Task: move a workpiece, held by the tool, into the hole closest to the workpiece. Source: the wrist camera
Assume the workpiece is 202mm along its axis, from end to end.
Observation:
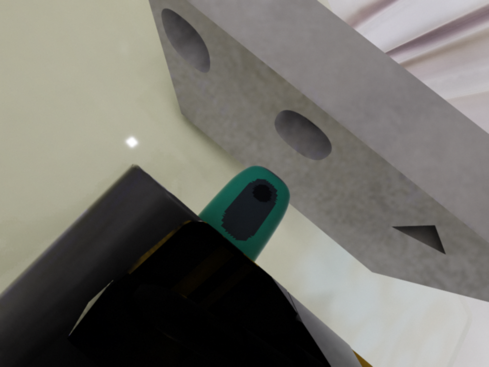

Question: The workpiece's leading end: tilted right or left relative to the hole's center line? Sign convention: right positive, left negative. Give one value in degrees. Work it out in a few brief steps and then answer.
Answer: Leading end at (273, 177)
30 mm back along its center line: (232, 230)
If it were straight, that would be at (230, 229)
The difference has a component of 1.5 px right
At about 2.41 px/mm, that's 1.5 / 2.41 = 0.6 mm
Its back end leans asin(0.6 / 30) = 1° that way, so its leading end points left
Answer: -1

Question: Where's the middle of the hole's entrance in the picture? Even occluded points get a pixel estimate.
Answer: (301, 136)

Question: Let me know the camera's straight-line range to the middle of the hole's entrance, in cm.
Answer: 11.5 cm

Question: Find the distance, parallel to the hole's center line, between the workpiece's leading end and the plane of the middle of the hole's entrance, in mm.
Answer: 26.2 mm

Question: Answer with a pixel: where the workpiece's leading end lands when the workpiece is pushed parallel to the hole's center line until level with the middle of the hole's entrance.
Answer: (306, 137)

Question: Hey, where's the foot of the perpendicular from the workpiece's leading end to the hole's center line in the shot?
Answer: (269, 175)
